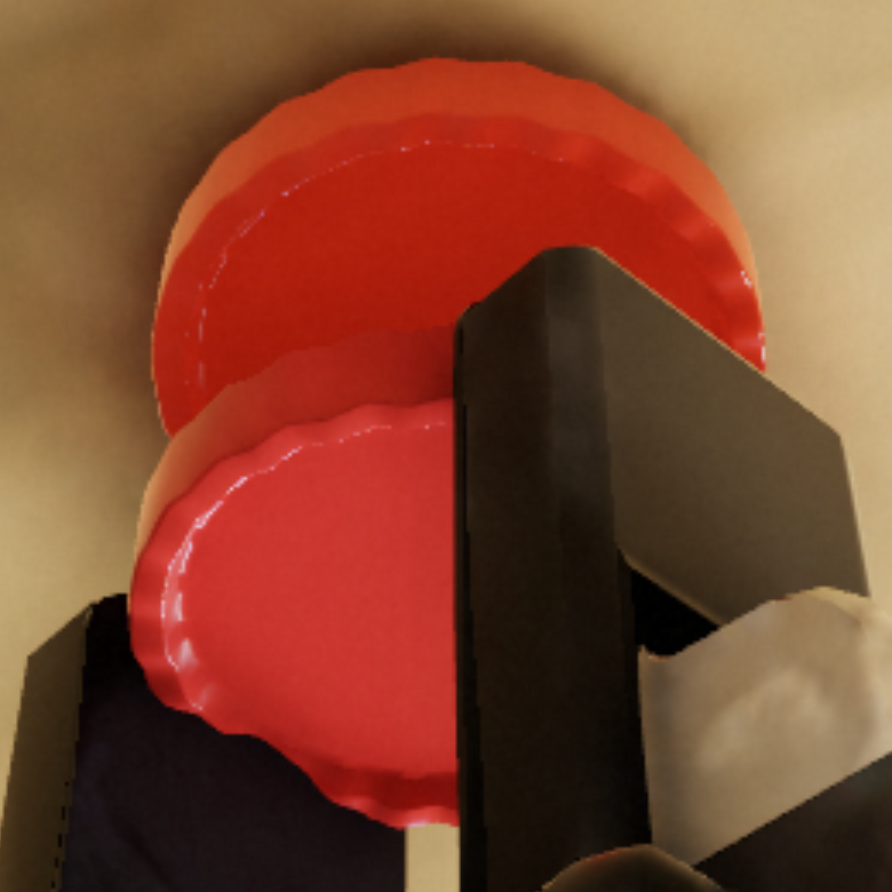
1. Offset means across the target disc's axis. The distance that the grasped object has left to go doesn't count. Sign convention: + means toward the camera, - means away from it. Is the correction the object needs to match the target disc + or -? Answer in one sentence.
The correction is +.

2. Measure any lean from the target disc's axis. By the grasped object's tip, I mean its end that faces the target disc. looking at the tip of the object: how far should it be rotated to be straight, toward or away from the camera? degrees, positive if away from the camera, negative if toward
+5°

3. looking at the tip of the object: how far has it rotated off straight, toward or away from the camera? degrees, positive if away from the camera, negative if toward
-5°

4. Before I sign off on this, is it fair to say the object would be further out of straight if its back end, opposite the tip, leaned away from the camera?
Yes
